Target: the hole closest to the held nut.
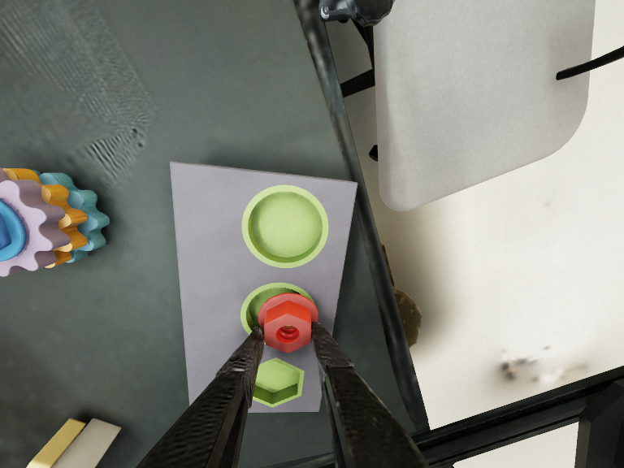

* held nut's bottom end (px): (288, 316)
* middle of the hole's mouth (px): (279, 316)
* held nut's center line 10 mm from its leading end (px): (288, 330)
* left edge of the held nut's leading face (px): (258, 315)
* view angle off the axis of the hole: 39 degrees
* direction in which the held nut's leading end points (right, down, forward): [-0.07, -0.37, 0.93]
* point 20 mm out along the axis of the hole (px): (276, 342)
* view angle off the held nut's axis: 44 degrees
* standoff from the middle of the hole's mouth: 2 mm
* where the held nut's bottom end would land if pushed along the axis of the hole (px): (288, 313)
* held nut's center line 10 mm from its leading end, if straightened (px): (288, 328)
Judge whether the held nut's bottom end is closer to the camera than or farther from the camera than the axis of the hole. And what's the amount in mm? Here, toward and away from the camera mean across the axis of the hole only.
closer, 2 mm
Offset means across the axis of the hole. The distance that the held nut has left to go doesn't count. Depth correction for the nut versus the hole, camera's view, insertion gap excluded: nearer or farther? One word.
farther
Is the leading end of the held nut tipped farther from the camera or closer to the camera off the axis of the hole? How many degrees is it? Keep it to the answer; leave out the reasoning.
closer, 5 degrees
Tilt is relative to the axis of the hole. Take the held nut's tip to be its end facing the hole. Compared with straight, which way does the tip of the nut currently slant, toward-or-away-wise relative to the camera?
Toward the camera
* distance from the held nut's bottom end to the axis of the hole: 6 mm
